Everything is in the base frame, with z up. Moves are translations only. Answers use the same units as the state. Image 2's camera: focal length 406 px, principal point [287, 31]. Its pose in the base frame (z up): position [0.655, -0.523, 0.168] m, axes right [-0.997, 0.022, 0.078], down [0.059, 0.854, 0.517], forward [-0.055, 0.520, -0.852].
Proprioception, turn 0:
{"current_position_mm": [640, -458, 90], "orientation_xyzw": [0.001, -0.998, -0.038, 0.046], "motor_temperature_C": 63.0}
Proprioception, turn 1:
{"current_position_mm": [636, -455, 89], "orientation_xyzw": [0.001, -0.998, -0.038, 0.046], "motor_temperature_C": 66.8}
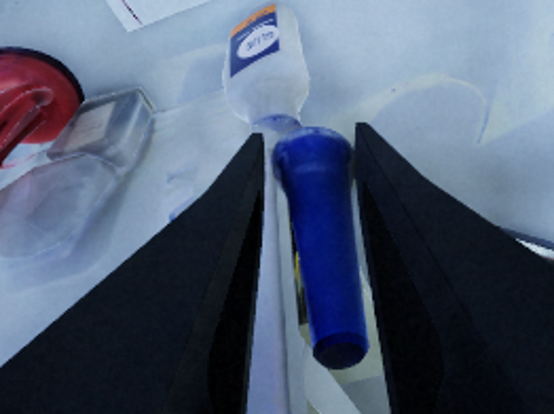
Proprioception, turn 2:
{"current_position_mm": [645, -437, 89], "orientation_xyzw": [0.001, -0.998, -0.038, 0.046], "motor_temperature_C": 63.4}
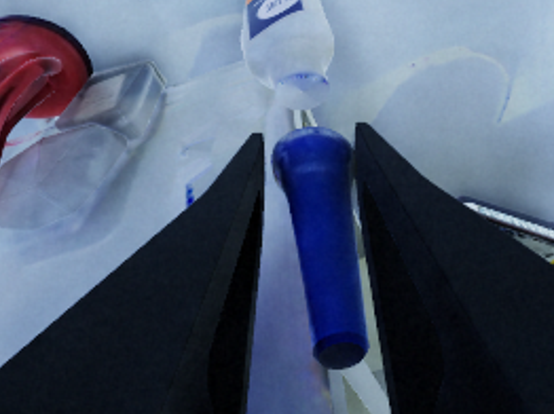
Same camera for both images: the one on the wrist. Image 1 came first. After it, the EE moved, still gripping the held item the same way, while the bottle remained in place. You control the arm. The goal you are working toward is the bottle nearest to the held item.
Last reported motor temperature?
63.4 C
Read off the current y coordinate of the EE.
-437 mm
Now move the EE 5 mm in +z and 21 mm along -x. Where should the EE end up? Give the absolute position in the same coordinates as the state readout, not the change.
[624, -437, 94]
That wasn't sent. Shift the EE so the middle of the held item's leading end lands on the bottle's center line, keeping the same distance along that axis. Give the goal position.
[645, -439, 89]
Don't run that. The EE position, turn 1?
[636, -455, 89]
